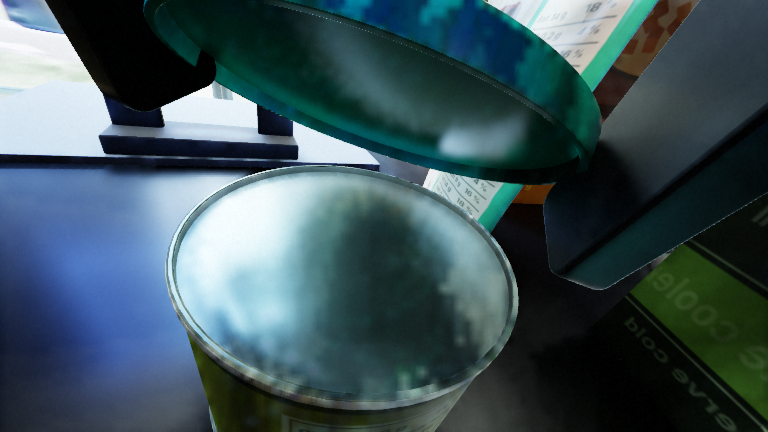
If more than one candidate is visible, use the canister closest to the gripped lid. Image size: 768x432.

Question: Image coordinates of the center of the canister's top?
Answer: [361, 228]

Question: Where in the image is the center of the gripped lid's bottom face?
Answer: [377, 132]

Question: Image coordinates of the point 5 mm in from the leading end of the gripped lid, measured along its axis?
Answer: [383, 112]

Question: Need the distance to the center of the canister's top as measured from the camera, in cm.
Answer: 7.3 cm

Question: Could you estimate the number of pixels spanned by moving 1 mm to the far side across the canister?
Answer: 2.1

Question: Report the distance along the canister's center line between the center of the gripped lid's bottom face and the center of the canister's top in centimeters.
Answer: 2.49 cm

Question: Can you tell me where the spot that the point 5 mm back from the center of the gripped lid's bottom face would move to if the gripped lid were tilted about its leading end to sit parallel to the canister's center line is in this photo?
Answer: [381, 111]

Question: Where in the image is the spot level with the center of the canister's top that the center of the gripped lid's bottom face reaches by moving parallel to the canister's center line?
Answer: [361, 215]

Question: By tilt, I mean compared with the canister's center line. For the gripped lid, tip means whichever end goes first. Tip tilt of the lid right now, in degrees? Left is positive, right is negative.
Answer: +6.1°

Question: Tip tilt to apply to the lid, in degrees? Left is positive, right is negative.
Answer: -6.1°

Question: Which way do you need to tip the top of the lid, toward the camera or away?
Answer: toward

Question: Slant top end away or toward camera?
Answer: toward

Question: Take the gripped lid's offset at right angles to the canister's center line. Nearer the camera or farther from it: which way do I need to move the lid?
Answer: Nearer the camera.

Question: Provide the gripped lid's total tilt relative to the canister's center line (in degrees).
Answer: 25.6
